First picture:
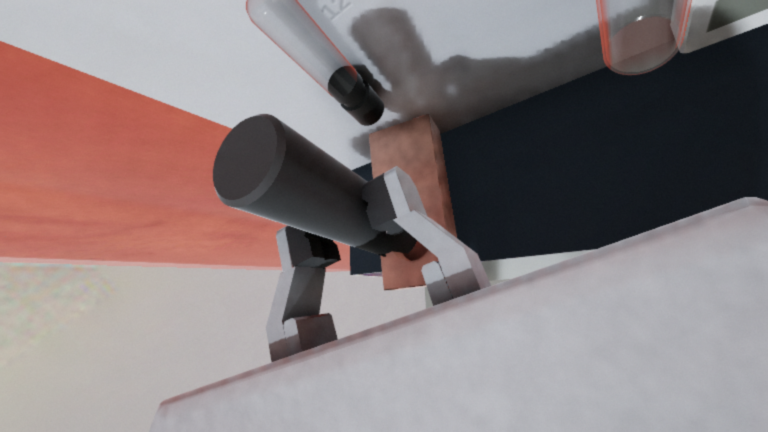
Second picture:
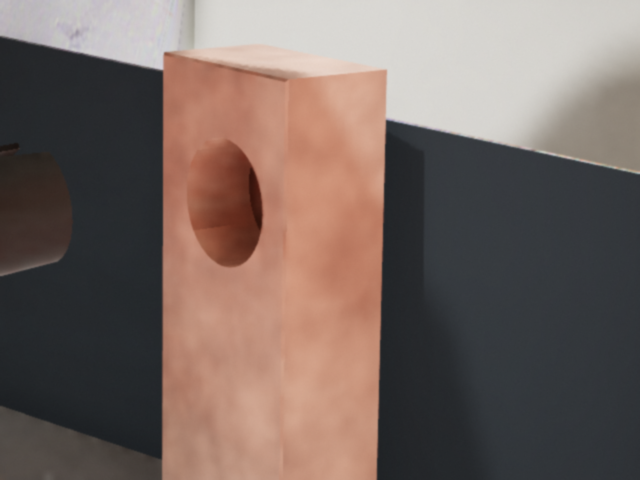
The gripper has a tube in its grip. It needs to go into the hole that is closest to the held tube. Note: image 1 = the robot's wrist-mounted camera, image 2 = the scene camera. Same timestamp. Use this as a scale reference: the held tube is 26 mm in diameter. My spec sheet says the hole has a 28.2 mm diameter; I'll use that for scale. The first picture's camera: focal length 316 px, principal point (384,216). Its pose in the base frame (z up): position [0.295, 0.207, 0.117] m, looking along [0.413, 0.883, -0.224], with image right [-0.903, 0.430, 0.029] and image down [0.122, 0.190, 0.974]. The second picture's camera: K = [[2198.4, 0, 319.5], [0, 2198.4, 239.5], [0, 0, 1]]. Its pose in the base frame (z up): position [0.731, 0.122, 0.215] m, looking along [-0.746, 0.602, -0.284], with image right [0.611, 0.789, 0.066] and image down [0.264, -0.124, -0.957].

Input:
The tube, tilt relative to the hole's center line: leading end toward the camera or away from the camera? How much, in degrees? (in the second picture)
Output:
0°
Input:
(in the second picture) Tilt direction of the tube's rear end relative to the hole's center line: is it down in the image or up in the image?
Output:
Down
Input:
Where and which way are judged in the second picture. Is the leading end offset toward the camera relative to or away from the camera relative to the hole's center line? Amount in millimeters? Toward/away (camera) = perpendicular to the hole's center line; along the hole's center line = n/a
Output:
Away, 6.3 mm
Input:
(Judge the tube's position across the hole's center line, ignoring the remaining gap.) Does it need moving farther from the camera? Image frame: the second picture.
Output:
No.
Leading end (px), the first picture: (394,232)
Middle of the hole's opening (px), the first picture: (409,238)
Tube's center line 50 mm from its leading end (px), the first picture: (335,202)
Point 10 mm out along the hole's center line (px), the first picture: (403,236)
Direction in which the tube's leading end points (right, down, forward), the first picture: [0.46, 0.26, 0.85]
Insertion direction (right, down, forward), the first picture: [0.43, 0.19, 0.88]
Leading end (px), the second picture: (37,201)
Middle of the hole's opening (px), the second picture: (223,202)
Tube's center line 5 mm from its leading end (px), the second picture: (16,206)
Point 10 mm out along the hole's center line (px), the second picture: (185,208)
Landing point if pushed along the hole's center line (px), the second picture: (204,180)
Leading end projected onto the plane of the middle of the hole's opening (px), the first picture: (421,242)
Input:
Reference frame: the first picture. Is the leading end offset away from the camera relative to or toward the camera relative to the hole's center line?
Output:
Toward
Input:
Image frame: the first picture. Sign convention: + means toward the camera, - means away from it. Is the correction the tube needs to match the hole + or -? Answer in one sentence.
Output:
The correction is -.
